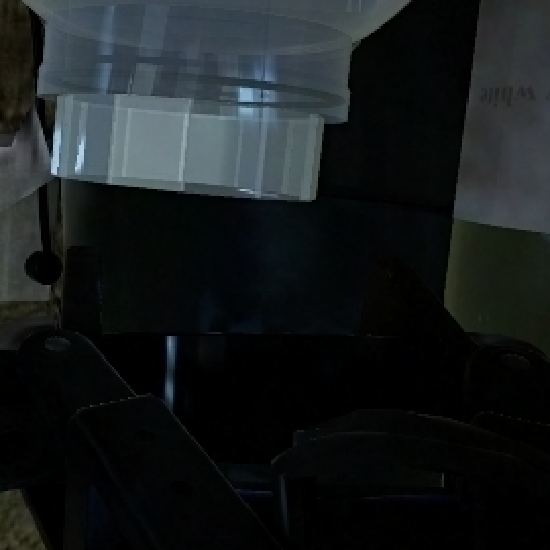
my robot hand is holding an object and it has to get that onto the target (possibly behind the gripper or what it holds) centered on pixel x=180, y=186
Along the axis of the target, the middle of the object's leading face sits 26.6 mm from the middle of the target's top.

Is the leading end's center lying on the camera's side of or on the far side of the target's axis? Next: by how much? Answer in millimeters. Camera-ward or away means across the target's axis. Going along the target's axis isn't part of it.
Can't tell exactly from this view: probably between 15.0 mm to the camera's side and 11.0 mm to the far side. A closer look or another angle would help.
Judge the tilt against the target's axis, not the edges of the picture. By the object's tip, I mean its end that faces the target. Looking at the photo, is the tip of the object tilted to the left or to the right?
To the left.
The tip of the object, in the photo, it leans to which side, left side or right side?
left
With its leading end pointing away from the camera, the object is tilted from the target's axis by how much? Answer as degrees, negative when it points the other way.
13
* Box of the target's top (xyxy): [52, 173, 316, 200]
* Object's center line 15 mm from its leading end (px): (247, 419)
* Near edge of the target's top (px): (172, 191)
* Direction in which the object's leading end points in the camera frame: [0.02, -0.98, 0.18]
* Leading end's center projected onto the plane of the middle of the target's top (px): (260, 193)
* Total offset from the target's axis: 14.6 mm
